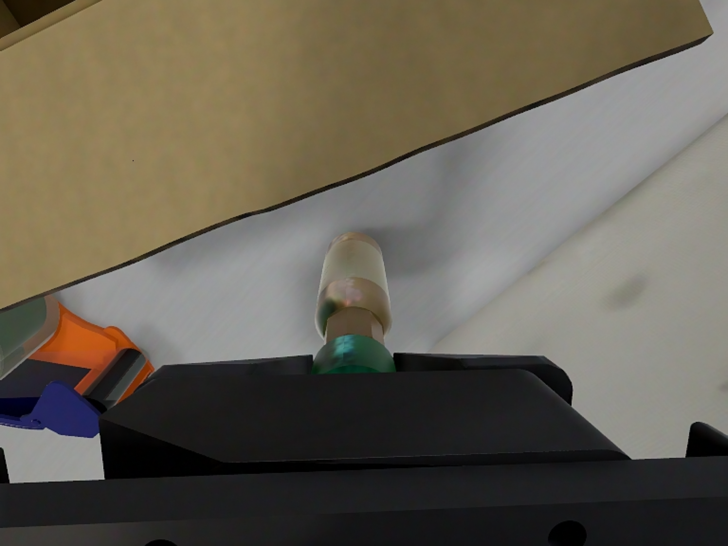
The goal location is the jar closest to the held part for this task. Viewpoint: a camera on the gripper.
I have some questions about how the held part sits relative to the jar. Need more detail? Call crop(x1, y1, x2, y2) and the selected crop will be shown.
crop(310, 270, 460, 420)
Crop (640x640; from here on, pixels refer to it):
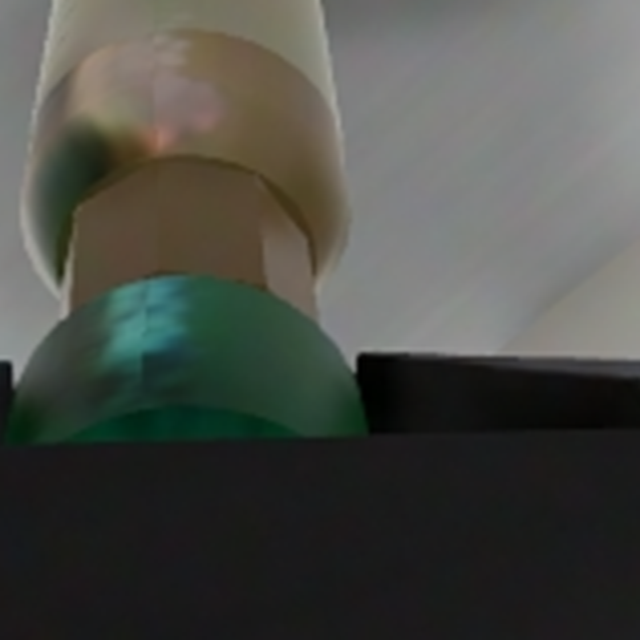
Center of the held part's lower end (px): (188, 433)
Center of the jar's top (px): (187, 378)
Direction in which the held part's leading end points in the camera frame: [-0.04, -0.29, 0.95]
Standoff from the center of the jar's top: 11.5 mm
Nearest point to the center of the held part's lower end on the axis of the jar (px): (188, 463)
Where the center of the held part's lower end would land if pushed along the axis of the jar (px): (186, 349)
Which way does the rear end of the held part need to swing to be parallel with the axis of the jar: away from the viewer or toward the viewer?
Away
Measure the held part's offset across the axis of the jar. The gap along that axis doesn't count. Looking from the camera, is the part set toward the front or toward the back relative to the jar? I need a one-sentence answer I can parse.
It is set toward the front.
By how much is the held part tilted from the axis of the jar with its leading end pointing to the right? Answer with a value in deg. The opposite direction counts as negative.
0
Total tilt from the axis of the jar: 10°
